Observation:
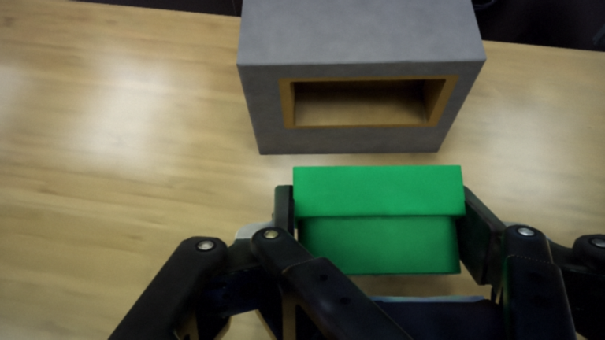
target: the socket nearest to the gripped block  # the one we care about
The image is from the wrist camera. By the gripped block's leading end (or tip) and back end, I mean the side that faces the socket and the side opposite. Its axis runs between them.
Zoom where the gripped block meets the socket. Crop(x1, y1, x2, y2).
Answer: crop(220, 0, 490, 270)
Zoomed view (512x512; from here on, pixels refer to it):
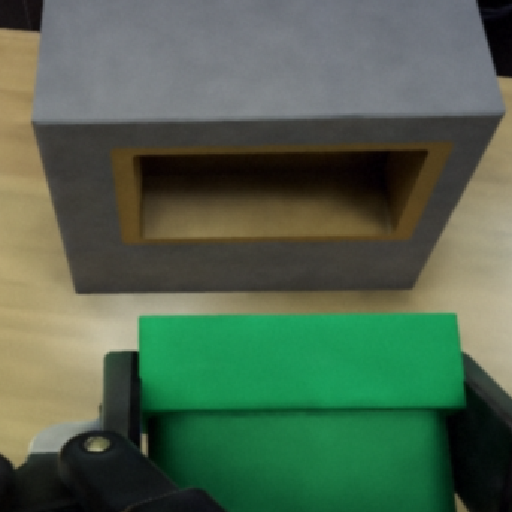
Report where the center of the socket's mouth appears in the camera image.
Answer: (272, 198)
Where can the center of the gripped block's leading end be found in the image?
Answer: (285, 335)
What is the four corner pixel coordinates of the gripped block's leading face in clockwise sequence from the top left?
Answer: (138, 315), (458, 312), (406, 351), (139, 354)
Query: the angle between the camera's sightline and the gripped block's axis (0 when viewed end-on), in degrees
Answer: 75°
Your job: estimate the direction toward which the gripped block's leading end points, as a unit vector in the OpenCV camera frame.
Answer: [-0.01, -0.96, 0.28]
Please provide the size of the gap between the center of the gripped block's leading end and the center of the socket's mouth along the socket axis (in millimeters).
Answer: 36 mm
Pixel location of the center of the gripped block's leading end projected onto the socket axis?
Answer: (283, 335)
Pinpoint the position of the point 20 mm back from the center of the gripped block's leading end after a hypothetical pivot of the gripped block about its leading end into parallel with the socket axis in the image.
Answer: (292, 423)
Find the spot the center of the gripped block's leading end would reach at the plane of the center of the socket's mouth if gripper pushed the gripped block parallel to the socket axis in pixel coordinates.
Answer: (273, 198)
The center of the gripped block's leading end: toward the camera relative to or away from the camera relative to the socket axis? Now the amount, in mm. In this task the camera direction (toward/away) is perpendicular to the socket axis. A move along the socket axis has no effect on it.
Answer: 0 mm
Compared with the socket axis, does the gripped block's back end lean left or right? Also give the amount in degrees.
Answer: Left, 1°
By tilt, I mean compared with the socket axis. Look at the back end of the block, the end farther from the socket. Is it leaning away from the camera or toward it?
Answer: Away
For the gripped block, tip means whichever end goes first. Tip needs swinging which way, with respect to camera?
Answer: Away from the camera.
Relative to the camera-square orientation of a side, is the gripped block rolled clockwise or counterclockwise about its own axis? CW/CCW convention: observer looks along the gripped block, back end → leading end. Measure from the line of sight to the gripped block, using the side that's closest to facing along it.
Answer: Clockwise
